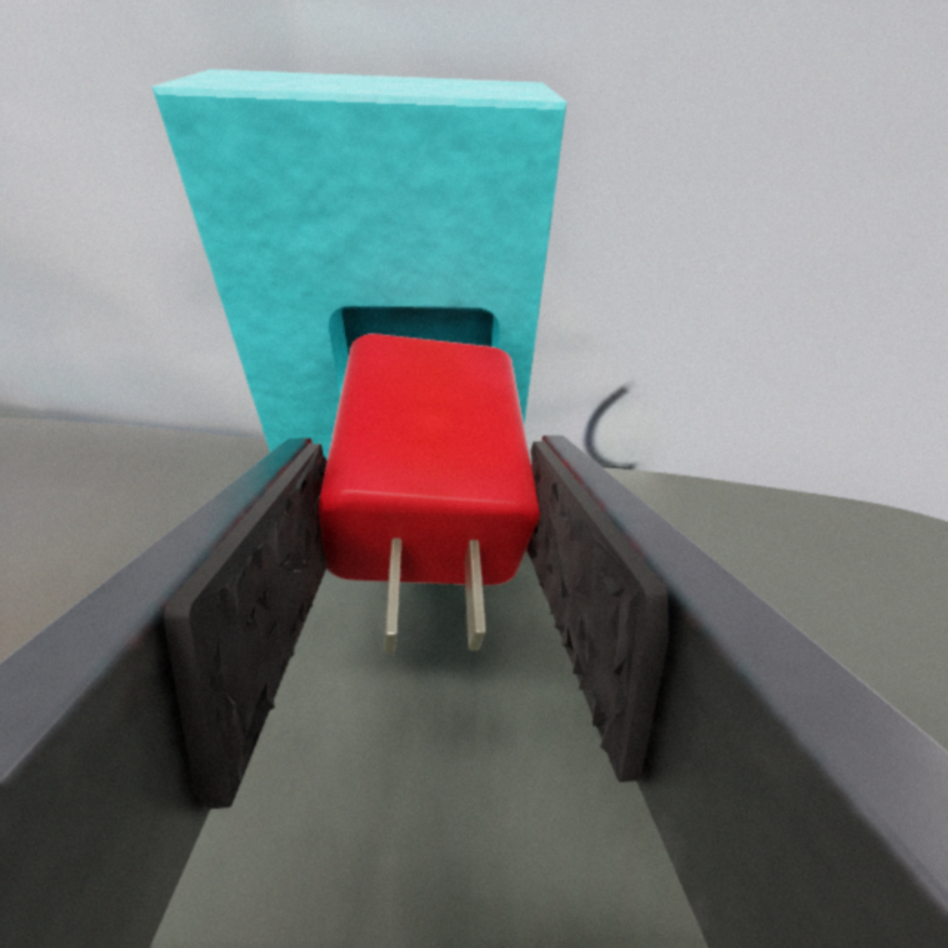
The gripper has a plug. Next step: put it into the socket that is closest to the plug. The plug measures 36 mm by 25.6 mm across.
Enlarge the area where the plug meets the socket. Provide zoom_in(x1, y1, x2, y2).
zoom_in(230, 210, 720, 700)
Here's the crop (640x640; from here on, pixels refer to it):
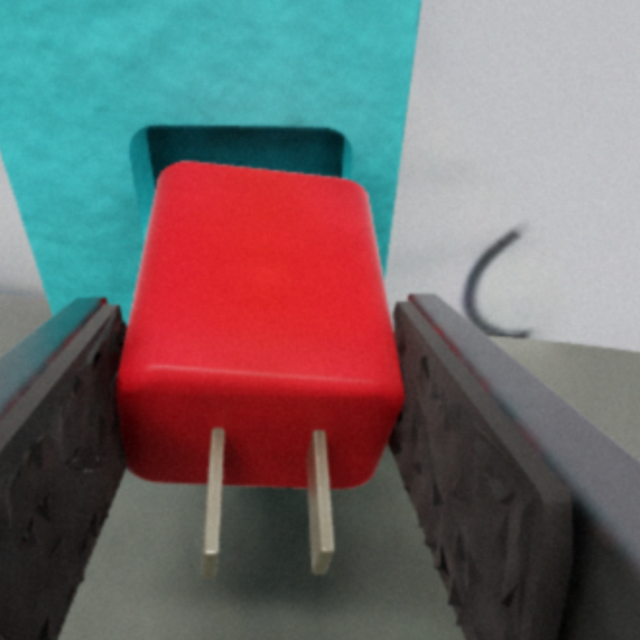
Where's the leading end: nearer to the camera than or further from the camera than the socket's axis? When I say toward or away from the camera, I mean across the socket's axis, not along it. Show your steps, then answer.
Leading end at (261, 227), socket at (244, 199)
Gap along the axis ≈ 4.1 mm
Pushed straight in, it lands at (261, 214)
Its miss has a component of 13.9 px further from the camera
Scale that way ≈ 4.75 px/mm
Offset = 13.9 / 4.75 = 2.9 mm
So: further
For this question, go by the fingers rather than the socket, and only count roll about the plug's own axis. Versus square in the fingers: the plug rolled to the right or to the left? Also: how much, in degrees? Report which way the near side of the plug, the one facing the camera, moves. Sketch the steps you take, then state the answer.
Across its leading end, its midline runs from (159, 217) to (357, 236)
Square in the fingers, that would run from (160, 226) to (359, 227)
So it's rolled about 7° to the right
So: 7° right
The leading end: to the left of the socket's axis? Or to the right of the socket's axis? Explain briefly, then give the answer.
Leading end at (261, 227), socket at (244, 199)
Gap along the axis ≈ 4.1 mm
Pushed straight in, it lands at (261, 214)
Its miss has a component of 17.9 px to the right
Scale that way ≈ 5.5 px/mm
Offset = 17.9 / 5.5 = 3.3 mm
So: right
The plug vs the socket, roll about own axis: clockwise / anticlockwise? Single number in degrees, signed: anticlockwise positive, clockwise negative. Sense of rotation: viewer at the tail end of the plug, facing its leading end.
-7
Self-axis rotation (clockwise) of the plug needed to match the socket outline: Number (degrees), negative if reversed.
-7
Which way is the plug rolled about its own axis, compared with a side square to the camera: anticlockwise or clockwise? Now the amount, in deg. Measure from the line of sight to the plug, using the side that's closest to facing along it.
5° clockwise
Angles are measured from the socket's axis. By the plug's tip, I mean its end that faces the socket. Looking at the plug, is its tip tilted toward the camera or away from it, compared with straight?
toward
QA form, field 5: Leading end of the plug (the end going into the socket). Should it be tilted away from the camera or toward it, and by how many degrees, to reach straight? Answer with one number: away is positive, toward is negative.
4°
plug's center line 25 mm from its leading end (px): (260, 325)
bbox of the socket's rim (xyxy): [123, 124, 355, 262]
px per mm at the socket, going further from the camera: 4.8
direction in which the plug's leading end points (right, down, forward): [-0.05, -0.73, 0.68]
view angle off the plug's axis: 37°
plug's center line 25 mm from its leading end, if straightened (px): (258, 318)
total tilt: 4°
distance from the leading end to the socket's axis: 4.4 mm
